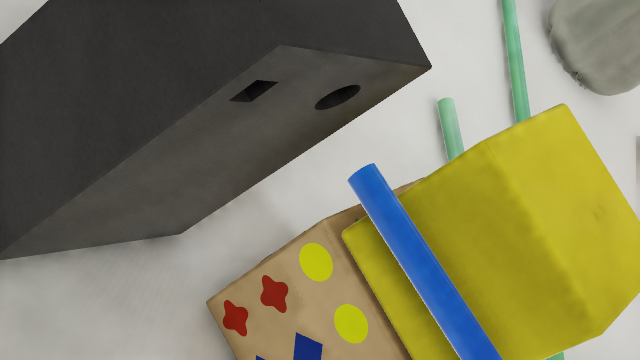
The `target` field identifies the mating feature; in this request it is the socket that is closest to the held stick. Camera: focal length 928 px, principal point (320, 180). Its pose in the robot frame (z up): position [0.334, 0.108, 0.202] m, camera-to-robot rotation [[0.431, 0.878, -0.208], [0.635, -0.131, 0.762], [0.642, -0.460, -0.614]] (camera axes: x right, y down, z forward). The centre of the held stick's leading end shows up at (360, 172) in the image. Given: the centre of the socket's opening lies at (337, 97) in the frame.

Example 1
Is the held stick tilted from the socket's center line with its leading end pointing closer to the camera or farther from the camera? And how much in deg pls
farther, 4.9 degrees
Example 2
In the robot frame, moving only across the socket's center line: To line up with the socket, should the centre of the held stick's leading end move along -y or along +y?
+y
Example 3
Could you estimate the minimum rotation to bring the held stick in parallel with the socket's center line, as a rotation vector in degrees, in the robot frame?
[0, 8, 0]
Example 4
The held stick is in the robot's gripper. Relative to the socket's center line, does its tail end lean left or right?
right
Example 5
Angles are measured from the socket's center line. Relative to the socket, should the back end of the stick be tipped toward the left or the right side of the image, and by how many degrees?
Toward the left side, 6.4 degrees
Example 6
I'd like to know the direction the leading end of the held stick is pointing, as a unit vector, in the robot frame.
[-0.99, 0.00, -0.14]
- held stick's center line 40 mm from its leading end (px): (457, 319)
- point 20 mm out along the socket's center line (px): (375, 172)
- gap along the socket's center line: 18 mm
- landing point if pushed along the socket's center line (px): (325, 103)
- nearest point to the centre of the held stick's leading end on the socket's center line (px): (372, 166)
